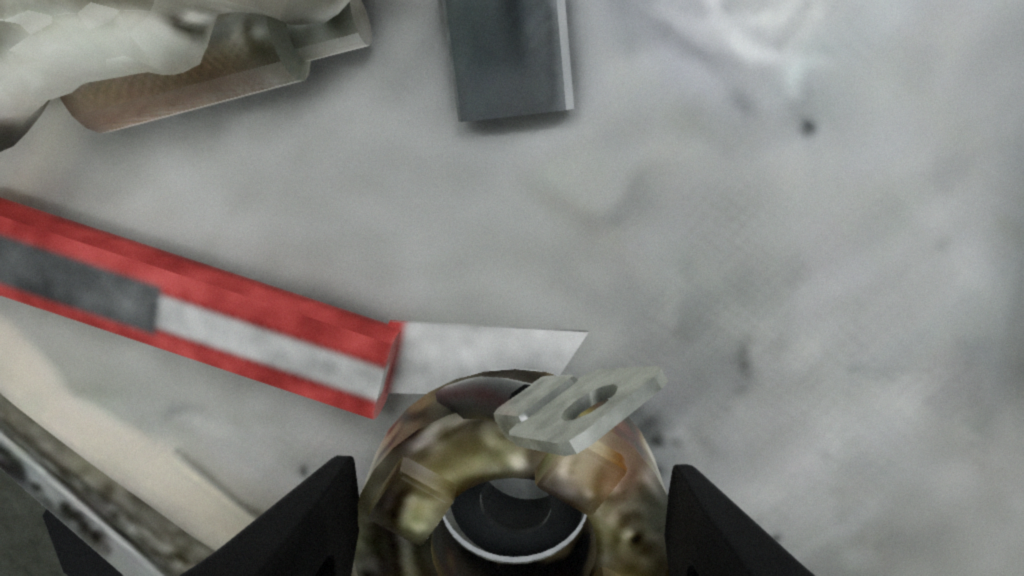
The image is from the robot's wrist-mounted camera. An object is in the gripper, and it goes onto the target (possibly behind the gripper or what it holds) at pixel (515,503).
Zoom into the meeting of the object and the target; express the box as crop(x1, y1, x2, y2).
crop(280, 166, 690, 576)
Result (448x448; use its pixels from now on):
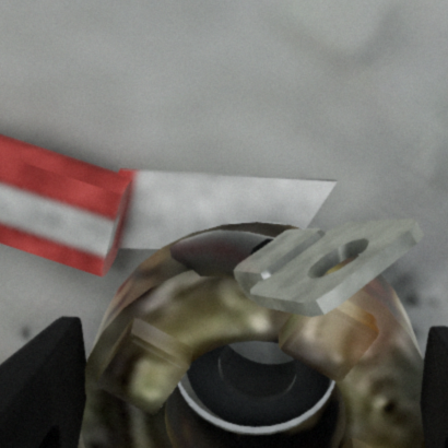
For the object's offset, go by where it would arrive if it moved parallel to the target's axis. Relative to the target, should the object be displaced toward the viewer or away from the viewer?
Away from the viewer
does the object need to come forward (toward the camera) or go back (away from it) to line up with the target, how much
back, 4.1 mm
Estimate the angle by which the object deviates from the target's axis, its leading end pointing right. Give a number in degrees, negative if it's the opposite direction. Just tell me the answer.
-7
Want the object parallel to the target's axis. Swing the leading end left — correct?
No
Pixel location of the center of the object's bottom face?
(255, 359)
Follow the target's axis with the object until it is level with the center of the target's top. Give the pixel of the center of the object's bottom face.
(258, 348)
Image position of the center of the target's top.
(256, 368)
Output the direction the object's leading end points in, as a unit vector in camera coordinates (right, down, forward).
[0.01, -0.31, 0.95]
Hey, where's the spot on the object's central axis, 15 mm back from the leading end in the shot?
(255, 419)
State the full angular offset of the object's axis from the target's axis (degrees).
7
